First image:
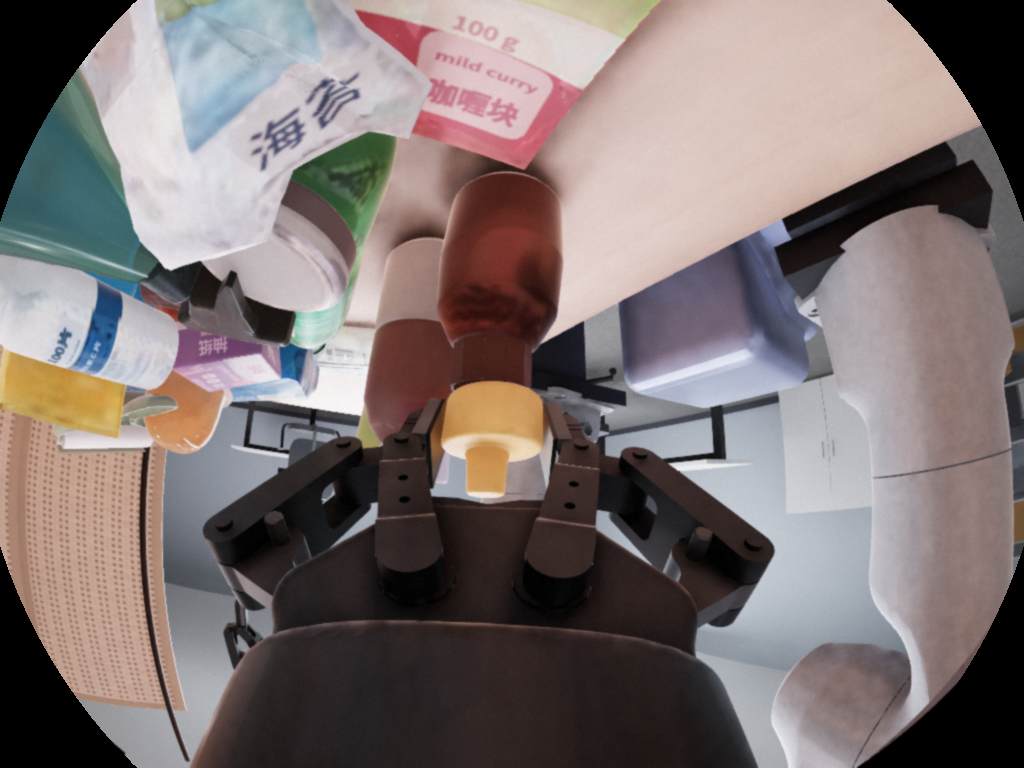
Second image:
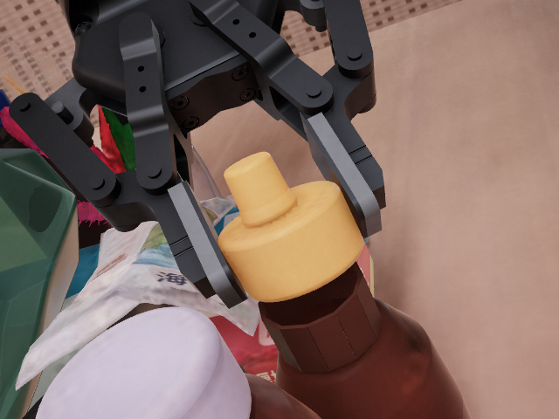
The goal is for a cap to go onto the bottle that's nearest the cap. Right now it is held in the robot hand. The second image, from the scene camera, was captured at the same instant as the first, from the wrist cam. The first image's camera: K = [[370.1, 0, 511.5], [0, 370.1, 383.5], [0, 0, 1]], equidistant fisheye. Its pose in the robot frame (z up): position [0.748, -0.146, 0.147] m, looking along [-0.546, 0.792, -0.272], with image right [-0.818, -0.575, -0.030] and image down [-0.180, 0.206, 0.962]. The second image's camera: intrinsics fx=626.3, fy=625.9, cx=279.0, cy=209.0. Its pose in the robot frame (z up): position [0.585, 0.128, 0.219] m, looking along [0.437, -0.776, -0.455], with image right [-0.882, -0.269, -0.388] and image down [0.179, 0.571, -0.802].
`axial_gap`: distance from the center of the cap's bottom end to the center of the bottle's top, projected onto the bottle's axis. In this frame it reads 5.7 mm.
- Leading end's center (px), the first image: x=495, y=401
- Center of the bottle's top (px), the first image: x=490, y=390
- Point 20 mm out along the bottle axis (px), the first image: x=488, y=436
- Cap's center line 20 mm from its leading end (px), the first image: x=493, y=447
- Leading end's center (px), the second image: x=306, y=267
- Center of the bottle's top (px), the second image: x=309, y=289
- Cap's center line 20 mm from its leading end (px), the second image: x=279, y=212
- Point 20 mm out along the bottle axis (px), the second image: x=284, y=239
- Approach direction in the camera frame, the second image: [0.39, 0.80, 0.46]
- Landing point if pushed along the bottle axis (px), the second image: x=313, y=281
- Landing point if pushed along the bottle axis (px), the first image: x=495, y=388

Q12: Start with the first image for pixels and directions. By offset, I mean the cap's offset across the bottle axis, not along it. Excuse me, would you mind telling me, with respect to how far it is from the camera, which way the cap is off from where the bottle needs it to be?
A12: Too near the camera

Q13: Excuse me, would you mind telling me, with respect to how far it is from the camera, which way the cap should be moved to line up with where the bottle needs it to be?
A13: Farther from the camera

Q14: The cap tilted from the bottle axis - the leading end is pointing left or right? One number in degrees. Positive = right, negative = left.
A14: 0

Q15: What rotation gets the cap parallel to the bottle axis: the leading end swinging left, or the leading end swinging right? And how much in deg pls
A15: 0 degrees

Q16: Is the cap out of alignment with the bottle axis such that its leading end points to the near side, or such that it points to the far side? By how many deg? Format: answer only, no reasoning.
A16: 12 degrees to the far side
